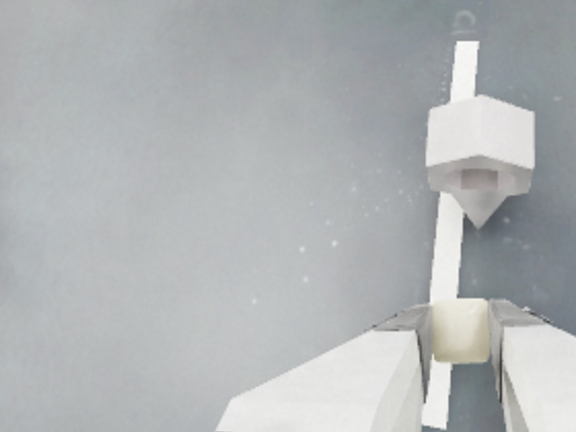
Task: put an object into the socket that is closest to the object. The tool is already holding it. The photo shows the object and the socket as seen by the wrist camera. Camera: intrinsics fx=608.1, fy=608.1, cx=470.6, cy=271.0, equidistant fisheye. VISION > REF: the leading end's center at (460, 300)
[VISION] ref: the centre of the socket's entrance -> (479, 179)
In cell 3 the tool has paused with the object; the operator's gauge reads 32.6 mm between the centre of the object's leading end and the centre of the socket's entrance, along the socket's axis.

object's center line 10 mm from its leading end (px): (461, 336)
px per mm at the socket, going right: 3.6
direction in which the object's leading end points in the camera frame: [-0.03, -0.97, 0.25]
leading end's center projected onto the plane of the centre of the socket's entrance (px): (464, 190)
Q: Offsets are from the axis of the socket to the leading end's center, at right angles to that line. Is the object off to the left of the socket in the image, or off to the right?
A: It's off to the left.
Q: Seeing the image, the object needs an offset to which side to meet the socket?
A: The right
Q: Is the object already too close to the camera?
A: No
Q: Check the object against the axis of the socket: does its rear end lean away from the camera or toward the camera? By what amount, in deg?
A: 0°
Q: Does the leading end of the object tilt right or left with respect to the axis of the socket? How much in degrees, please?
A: 4° left
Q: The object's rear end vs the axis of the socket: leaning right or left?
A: right
